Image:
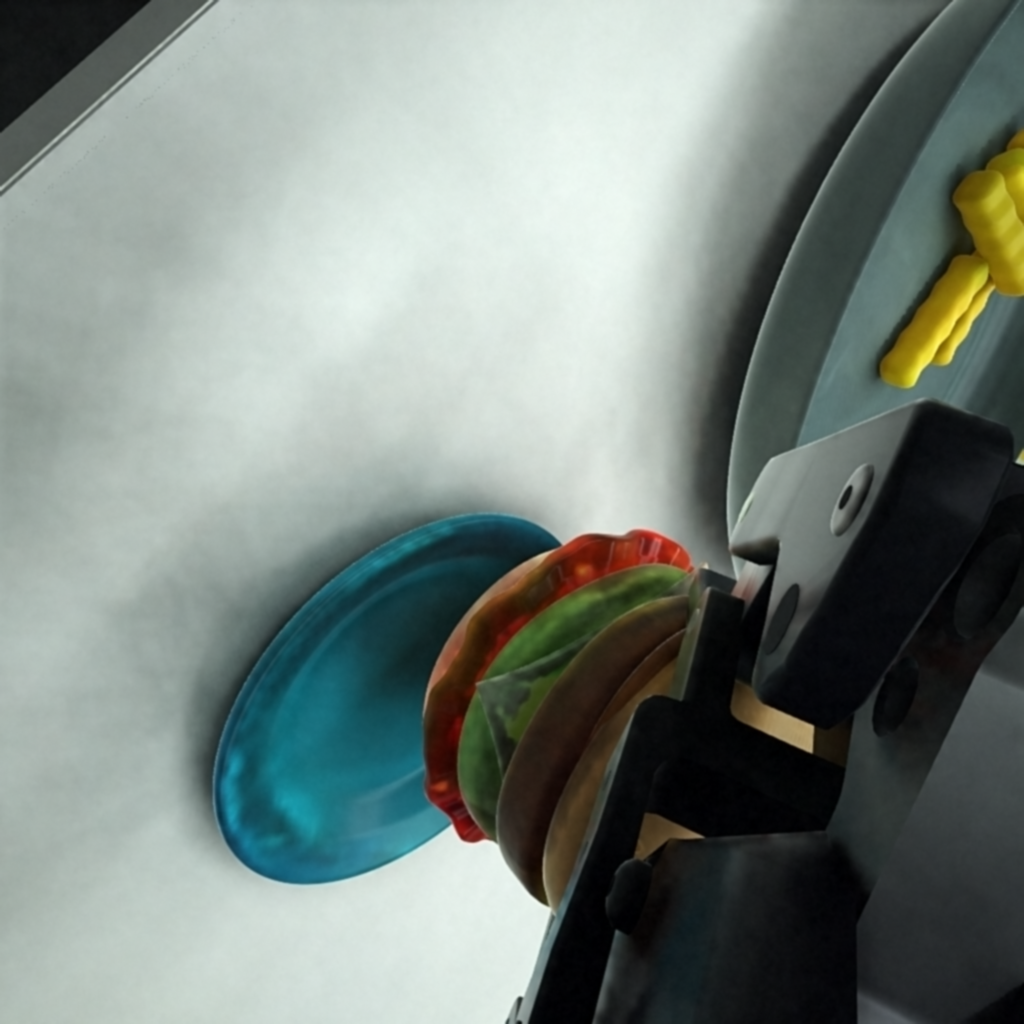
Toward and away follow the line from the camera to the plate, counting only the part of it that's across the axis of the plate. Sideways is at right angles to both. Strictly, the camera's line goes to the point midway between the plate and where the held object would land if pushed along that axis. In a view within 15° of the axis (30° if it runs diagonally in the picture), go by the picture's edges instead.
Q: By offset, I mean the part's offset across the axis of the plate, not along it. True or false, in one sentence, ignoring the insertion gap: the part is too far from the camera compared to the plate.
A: True, it is too far from the camera.
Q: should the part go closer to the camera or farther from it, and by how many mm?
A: closer to the camera, 5.6 mm
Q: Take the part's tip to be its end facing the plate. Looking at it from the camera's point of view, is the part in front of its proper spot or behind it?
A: behind
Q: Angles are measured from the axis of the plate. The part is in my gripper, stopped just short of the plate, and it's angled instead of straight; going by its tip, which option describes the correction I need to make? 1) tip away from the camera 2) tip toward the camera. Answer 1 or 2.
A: 2
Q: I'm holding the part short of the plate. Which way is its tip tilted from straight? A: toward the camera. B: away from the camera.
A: B
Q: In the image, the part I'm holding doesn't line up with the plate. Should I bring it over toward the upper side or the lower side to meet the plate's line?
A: lower
